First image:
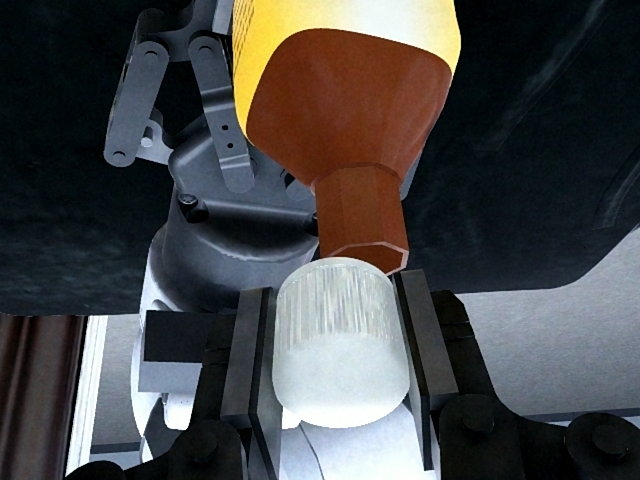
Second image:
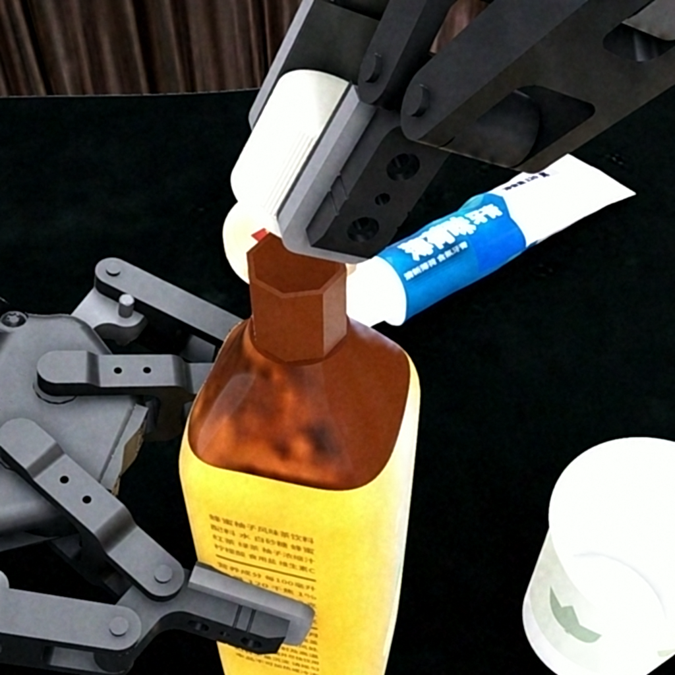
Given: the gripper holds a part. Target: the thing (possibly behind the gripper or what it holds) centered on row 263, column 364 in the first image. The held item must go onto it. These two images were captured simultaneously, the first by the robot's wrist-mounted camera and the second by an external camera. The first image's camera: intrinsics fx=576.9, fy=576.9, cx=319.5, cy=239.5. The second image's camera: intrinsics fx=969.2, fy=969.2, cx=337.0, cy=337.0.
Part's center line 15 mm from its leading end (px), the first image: (339, 349)
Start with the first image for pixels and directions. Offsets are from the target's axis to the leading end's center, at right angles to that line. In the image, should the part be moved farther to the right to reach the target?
Yes
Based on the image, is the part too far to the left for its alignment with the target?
Yes
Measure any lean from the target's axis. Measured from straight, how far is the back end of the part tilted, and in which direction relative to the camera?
27°, toward the camera
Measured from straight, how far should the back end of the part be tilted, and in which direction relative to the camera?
27°, away from the camera
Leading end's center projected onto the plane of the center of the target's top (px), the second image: (293, 237)
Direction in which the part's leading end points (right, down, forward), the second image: [-0.45, 0.65, 0.61]
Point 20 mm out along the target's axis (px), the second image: (292, 192)
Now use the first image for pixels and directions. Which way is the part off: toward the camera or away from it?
Toward the camera, 0.7 mm.
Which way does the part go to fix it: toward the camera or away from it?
Away from the camera, 0.7 mm.
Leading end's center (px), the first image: (336, 304)
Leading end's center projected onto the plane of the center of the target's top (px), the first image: (333, 265)
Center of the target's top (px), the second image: (295, 260)
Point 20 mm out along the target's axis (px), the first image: (372, 339)
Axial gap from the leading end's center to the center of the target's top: 10.7 mm
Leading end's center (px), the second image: (291, 201)
